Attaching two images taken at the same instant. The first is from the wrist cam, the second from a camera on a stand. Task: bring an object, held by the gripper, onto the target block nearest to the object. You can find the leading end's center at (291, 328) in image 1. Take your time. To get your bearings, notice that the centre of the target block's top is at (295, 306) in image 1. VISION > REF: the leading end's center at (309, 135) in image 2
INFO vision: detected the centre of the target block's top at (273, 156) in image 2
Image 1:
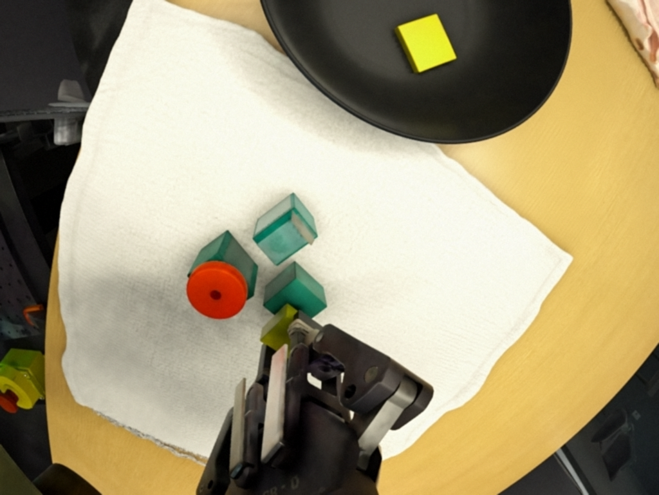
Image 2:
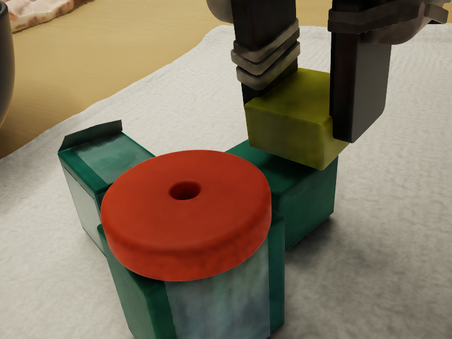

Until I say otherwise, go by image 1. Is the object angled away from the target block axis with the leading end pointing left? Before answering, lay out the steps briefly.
Leading end at (291, 328)
10 mm back along its center line: (290, 337)
If it were straight, that would be at (291, 337)
The difference has a component of 0.7 px left
At about 1.57 px/mm, that's 0.7 / 1.57 = 0.4 mm
Its tail end leans asin(0.4 / 10) = 2° that way, so its leading end points right
Final answer: No
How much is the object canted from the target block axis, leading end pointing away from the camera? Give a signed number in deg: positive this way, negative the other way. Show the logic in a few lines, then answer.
Leading end at (291, 328)
10 mm back along its center line: (290, 337)
If it were straight, that would be at (291, 337)
The difference has a component of 0.8 px toward the camera
At about 1.19 px/mm, that's 0.8 / 1.19 = 0.7 mm
Its tail end leans asin(0.7 / 10) = 4° that way, so its leading end points away from the camera
Final answer: 4
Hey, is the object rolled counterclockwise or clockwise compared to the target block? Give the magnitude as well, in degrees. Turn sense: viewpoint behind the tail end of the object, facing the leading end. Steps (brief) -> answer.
Across its leading end, its midline runs from (273, 315) to (307, 340)
Matched to the target block, that would run from (275, 314) to (306, 341)
So it's rolled about 5° counterclockwise
Final answer: 5° counterclockwise
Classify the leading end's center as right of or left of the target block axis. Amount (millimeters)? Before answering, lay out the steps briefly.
Leading end at (291, 328), target block at (295, 306)
Gap along the axis ≈ 8.7 mm
Pushed straight on, it lands at (290, 320)
Its miss has a component of 4.9 px left
Scale that way ≈ 1.48 px/mm
Offset = 4.9 / 1.48 = 3.3 mm
Final answer: 3.3 mm left
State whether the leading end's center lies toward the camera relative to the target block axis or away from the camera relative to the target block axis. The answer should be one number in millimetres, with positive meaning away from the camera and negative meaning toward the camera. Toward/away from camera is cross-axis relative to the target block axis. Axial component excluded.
11.2
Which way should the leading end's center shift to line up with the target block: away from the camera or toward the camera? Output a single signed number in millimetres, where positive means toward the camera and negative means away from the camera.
11.2
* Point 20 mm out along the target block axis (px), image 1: (296, 325)
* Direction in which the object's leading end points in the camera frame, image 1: [-0.08, -0.35, 0.93]
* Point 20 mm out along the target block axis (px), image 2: (272, 100)
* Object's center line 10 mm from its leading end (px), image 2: (309, 107)
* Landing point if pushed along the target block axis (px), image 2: (308, 158)
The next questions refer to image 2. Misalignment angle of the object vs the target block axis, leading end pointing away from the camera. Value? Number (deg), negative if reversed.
3
